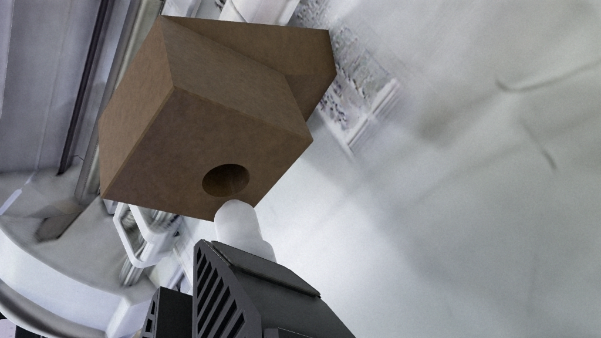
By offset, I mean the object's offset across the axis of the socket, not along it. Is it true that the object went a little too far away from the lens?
Yes
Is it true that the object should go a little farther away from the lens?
No
